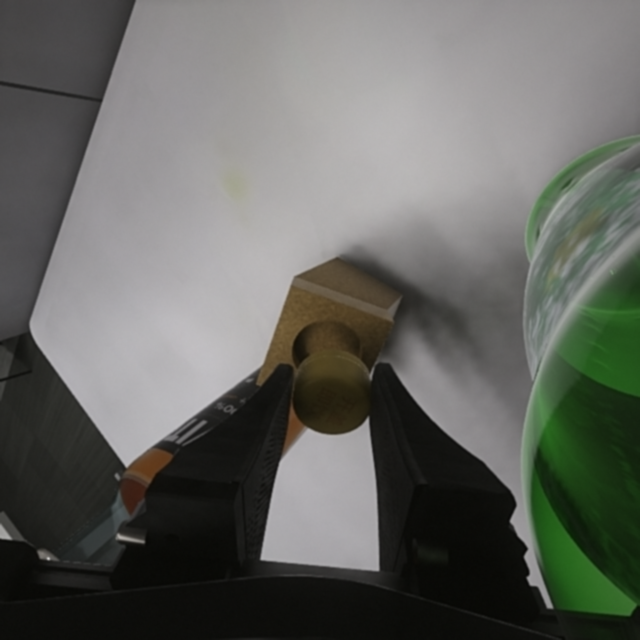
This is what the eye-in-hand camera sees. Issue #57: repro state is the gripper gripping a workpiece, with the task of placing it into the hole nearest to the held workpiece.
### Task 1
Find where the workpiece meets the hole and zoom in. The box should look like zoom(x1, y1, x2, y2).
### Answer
zoom(240, 290, 410, 460)
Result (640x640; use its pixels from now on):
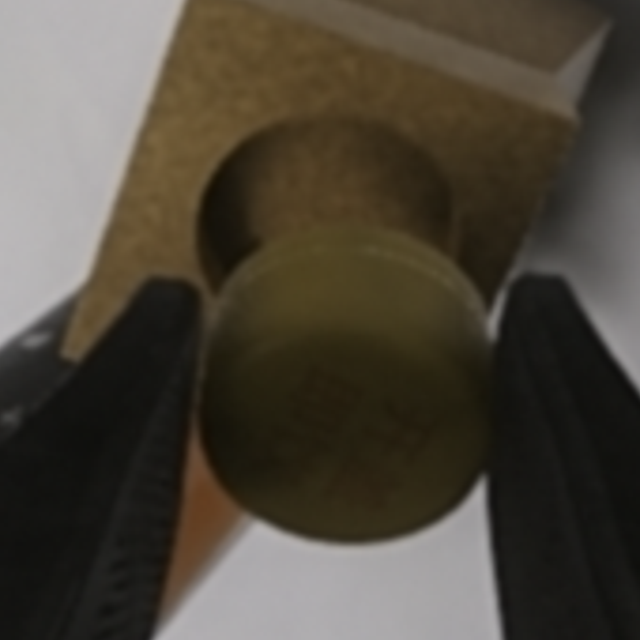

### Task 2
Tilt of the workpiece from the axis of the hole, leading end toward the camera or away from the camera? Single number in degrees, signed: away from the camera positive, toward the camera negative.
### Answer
-9

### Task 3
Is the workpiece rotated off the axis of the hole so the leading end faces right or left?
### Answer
right

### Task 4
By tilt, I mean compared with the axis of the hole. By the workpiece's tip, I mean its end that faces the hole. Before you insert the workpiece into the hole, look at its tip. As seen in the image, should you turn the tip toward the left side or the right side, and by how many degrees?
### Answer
The left side, 4 degrees

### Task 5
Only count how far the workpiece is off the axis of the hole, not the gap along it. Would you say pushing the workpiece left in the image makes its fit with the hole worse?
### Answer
No

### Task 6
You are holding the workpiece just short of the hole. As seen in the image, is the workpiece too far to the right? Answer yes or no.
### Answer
Yes

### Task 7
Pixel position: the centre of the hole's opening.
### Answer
[327, 237]

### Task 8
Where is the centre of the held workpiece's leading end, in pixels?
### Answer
[349, 341]

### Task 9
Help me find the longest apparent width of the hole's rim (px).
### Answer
264

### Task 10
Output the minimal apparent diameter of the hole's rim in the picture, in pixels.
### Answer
241

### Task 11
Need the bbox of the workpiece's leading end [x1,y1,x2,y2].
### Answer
[211, 223, 491, 448]

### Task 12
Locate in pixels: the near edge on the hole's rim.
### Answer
[322, 112]

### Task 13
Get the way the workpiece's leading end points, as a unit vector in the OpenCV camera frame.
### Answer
[0.07, -0.47, 0.88]

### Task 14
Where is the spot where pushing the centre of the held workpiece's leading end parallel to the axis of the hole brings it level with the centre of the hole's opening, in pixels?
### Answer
[344, 238]

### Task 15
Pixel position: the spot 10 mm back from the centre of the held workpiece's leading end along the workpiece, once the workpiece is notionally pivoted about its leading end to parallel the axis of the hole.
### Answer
[352, 388]
